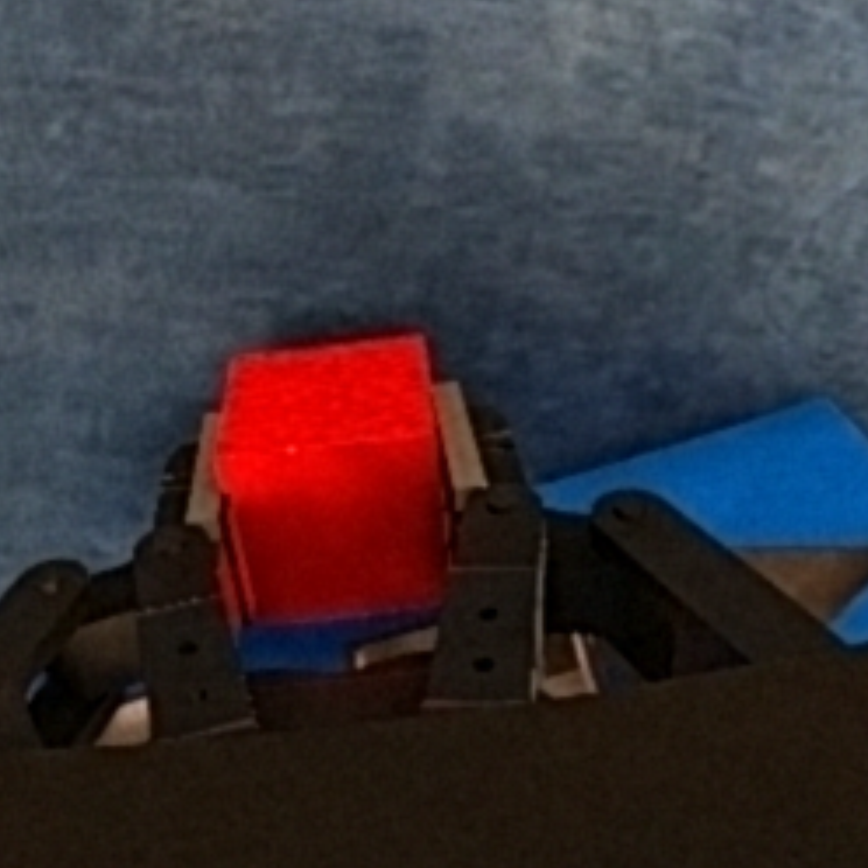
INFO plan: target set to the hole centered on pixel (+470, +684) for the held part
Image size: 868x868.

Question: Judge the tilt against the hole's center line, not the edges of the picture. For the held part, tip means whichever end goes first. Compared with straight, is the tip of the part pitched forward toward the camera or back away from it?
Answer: The tip is pitched back away from the camera.
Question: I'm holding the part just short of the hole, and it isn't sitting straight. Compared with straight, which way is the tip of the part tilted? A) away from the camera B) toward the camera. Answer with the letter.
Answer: A
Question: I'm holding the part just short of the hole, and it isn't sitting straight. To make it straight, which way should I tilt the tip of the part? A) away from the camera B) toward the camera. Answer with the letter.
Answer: B
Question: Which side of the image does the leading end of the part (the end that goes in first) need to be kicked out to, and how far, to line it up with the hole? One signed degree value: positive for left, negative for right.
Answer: -9°
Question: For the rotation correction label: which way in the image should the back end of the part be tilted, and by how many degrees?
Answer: Left, 9°
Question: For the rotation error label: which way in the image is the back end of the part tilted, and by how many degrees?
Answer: Right, 9°
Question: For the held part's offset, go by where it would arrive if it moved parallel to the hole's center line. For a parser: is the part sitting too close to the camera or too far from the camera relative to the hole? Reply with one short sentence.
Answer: It is too far from the camera.
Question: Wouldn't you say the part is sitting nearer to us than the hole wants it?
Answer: No
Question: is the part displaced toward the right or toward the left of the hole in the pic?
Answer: toward the left
